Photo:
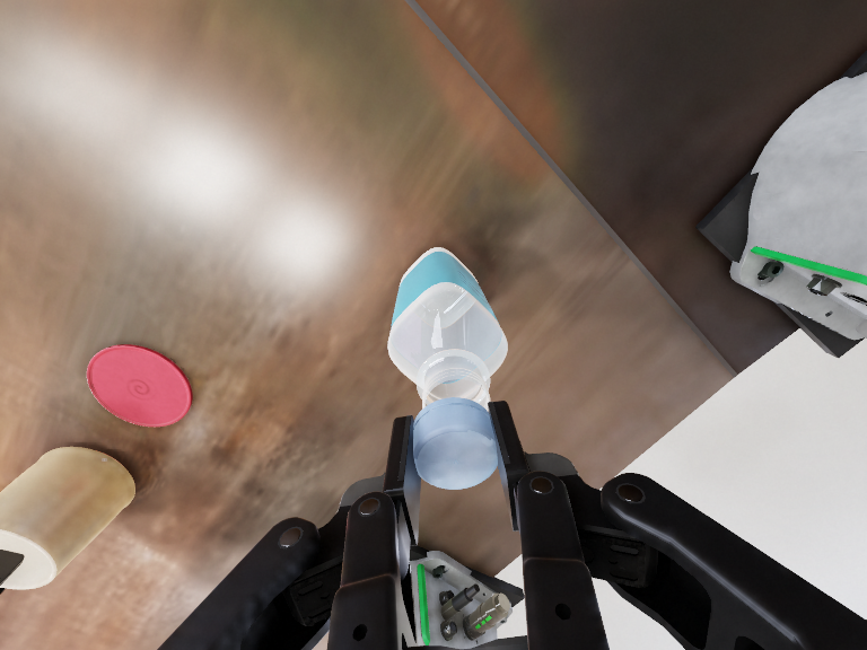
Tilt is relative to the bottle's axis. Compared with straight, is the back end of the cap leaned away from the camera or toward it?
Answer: Away from the camera
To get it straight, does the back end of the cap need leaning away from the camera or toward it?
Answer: Toward the camera
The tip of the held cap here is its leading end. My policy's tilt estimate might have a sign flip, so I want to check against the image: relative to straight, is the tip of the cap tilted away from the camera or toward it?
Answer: The tip is tilted toward the camera.
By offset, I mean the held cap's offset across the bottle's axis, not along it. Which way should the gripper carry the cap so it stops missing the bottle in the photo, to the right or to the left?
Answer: It should carry it to the right.
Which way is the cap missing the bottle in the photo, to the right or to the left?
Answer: It's missing it to the left.
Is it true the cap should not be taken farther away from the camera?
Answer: Yes
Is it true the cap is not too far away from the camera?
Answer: No
